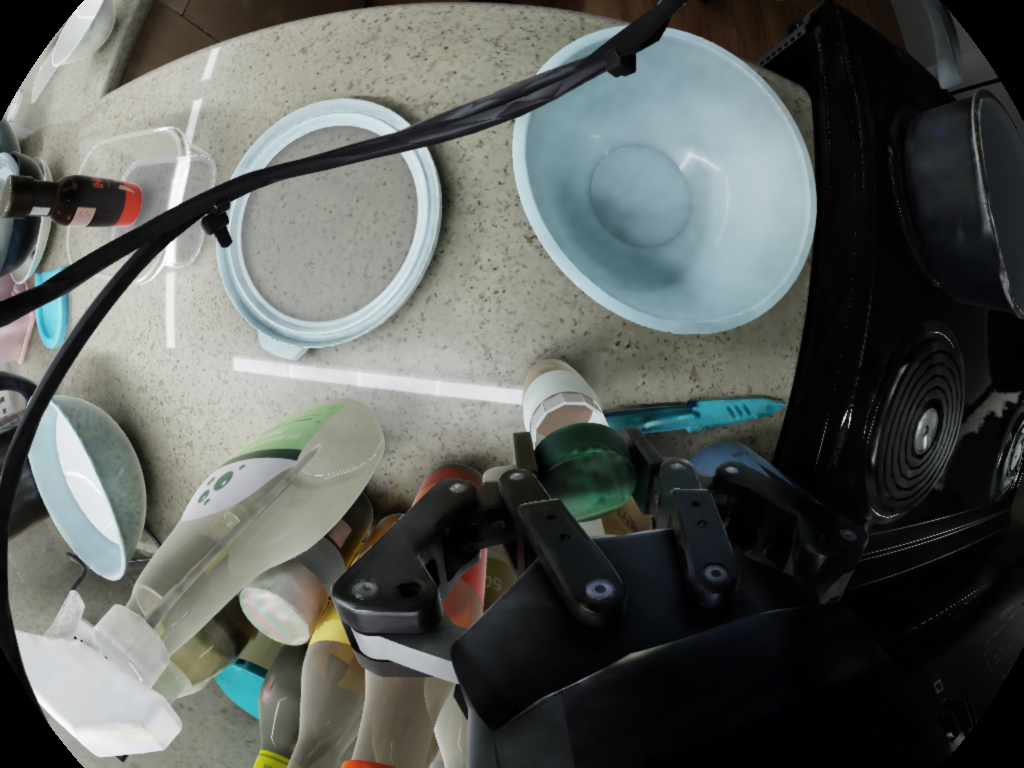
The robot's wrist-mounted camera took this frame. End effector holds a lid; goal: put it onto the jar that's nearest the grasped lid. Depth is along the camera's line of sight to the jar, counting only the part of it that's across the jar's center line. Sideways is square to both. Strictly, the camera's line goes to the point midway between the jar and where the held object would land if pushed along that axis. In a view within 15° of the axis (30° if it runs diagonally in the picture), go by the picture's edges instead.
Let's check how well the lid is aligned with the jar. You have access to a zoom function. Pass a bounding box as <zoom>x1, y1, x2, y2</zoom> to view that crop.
<zoom>480, 350, 680, 550</zoom>
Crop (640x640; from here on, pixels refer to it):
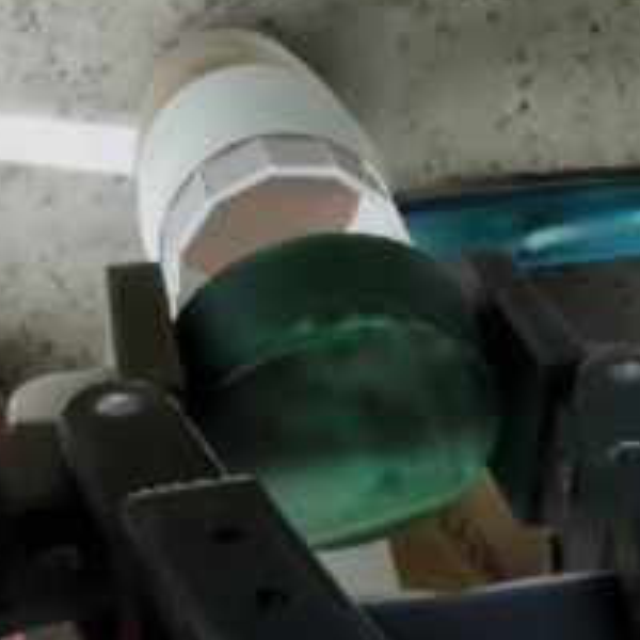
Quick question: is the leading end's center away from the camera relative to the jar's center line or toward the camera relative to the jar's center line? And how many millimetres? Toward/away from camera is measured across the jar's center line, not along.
4 mm away
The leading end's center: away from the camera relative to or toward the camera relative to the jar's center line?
Away
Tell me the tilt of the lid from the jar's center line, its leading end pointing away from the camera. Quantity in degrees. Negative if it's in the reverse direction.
-19
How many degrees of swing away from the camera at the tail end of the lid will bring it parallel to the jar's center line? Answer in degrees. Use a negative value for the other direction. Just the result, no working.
-19
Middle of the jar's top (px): [293, 287]
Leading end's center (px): [318, 355]
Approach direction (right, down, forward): [0.00, -0.24, 0.97]
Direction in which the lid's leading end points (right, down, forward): [-0.03, -0.54, 0.84]
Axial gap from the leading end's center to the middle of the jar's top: 15 mm
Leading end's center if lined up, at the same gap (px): [309, 330]
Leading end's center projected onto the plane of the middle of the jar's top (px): [301, 310]
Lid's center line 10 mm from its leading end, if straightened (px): [330, 389]
